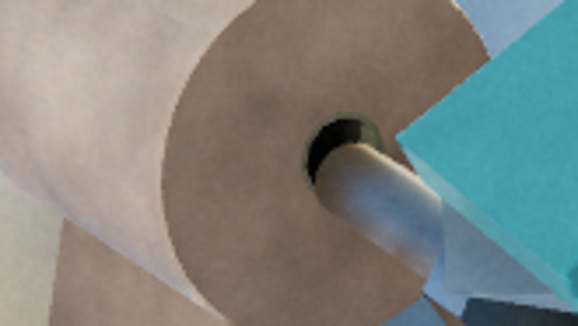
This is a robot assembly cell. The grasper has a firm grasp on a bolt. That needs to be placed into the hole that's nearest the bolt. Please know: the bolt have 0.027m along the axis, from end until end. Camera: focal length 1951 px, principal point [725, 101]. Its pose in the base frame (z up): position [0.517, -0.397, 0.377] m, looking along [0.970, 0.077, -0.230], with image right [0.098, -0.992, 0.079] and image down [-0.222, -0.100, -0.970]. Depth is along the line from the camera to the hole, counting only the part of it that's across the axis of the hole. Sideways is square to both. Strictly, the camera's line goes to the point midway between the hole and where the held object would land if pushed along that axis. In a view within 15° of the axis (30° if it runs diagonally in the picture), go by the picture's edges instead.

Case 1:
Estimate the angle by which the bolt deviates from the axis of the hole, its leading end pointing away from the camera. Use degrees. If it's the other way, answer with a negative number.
2
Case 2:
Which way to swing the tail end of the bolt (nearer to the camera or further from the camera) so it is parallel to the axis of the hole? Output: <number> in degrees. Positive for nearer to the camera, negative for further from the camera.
-2
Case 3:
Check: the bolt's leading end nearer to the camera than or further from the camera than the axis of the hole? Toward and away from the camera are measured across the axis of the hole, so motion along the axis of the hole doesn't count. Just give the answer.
Nearer
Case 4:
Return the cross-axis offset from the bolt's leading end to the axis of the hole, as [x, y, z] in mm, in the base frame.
[2.0, -1.9, 0.0]
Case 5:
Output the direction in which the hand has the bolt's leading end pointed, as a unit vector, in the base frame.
[0.73, 0.68, 0.04]
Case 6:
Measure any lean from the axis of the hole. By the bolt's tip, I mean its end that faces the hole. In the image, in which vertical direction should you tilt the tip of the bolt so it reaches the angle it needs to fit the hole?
Down
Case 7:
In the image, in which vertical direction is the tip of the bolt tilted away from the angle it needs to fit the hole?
Up
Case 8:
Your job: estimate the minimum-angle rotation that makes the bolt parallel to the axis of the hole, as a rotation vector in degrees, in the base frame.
[-2, 1, 4]
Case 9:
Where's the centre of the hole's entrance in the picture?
[342, 157]
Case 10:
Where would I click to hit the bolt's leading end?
[349, 179]
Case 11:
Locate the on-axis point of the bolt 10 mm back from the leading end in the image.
[411, 219]
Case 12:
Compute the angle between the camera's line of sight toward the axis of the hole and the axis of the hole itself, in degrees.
34°
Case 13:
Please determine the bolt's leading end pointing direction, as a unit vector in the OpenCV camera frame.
[-0.60, -0.27, 0.75]
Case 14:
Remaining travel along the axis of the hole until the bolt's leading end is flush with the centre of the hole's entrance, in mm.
5.8 mm
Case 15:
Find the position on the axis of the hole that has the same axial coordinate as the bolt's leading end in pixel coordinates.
[380, 175]
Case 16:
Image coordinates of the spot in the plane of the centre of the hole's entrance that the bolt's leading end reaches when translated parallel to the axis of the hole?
[312, 161]
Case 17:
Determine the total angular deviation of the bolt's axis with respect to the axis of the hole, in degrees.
4°
